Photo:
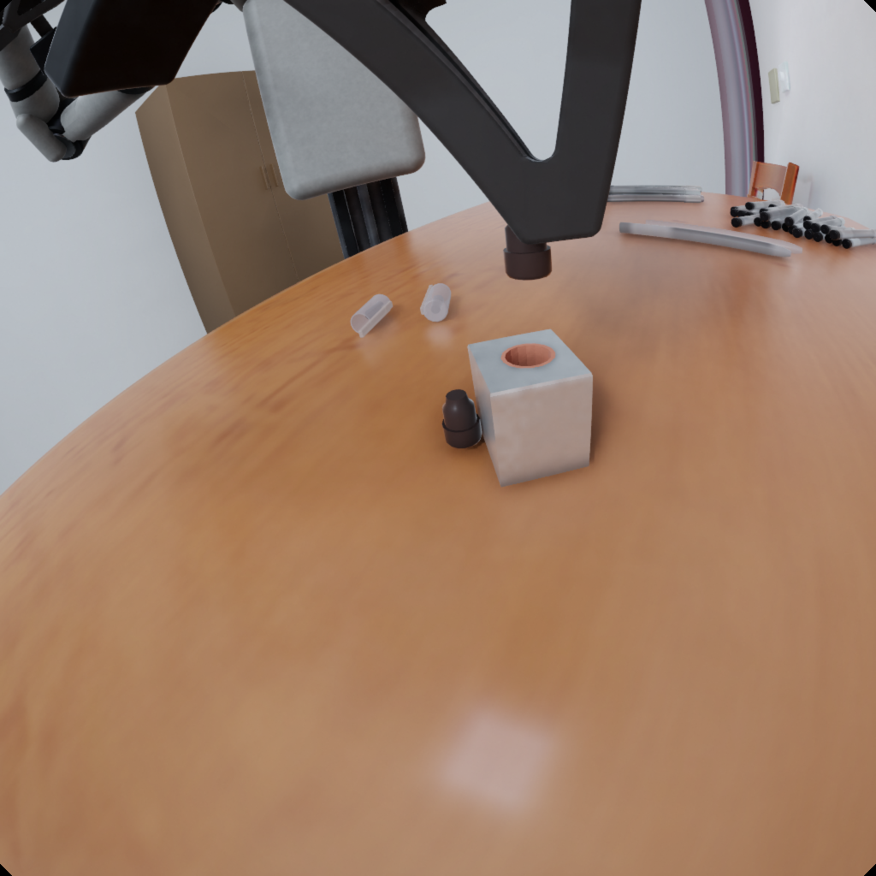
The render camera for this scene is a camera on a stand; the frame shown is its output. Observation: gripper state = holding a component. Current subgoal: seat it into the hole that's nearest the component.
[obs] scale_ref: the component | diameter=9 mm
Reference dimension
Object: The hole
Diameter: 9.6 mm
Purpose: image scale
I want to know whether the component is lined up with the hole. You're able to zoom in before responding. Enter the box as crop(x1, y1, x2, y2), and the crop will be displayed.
crop(440, 160, 660, 380)
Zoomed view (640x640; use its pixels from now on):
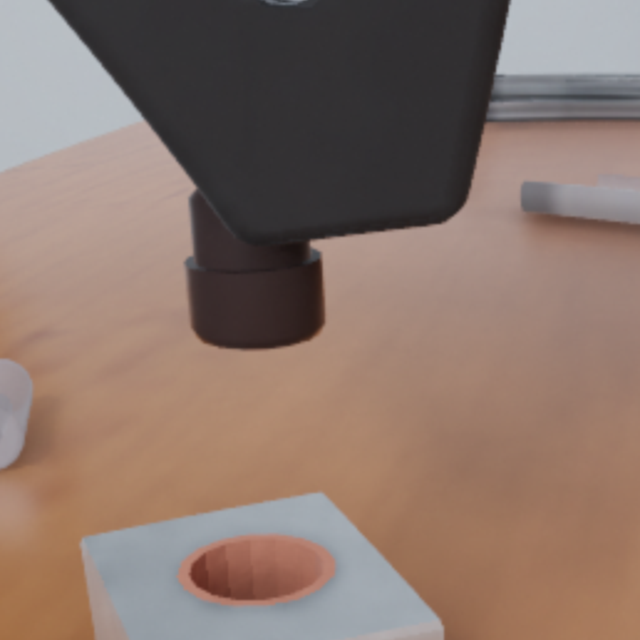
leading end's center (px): (259, 337)
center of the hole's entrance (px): (256, 568)
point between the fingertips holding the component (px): (354, 227)
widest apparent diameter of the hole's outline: 133 px
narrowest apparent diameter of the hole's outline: 60 px
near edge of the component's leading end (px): (262, 356)
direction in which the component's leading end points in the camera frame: [0.16, 0.79, 0.59]
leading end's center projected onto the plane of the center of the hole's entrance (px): (278, 554)
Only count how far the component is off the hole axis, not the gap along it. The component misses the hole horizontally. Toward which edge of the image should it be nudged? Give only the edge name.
left
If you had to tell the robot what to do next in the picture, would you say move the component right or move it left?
I'd say move it left.
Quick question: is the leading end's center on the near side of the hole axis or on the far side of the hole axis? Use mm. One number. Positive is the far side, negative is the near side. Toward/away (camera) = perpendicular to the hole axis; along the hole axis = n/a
+1.9
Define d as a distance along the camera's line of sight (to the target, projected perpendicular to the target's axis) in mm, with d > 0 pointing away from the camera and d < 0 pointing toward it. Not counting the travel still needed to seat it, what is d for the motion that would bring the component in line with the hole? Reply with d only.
-1.9
